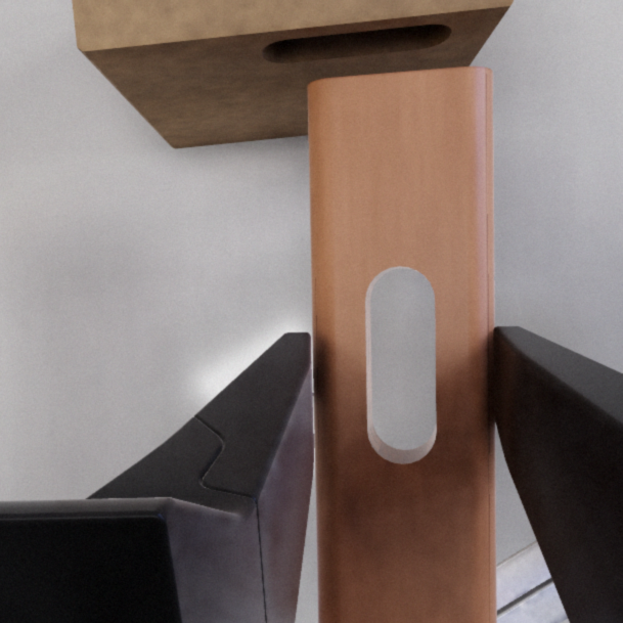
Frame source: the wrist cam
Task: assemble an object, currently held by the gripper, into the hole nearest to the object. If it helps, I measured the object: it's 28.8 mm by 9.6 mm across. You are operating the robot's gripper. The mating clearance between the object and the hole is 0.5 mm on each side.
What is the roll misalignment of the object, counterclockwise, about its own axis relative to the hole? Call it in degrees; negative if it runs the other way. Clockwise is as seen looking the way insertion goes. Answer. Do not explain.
9.9
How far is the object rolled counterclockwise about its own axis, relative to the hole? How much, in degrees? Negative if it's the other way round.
9.9
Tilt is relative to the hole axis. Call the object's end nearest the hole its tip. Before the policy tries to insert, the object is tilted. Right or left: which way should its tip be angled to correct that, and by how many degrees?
Left, 4.3 degrees
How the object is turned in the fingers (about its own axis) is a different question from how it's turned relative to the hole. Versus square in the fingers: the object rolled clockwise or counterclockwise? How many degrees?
counterclockwise, 9.8°
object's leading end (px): (398, 81)
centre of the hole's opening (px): (355, 44)
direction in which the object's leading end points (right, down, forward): [-0.02, -1.00, -0.05]
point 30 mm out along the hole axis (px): (373, 234)
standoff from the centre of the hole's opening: 6.5 mm
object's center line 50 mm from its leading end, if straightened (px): (425, 395)
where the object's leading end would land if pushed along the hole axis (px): (394, 39)
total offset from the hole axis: 6.1 mm
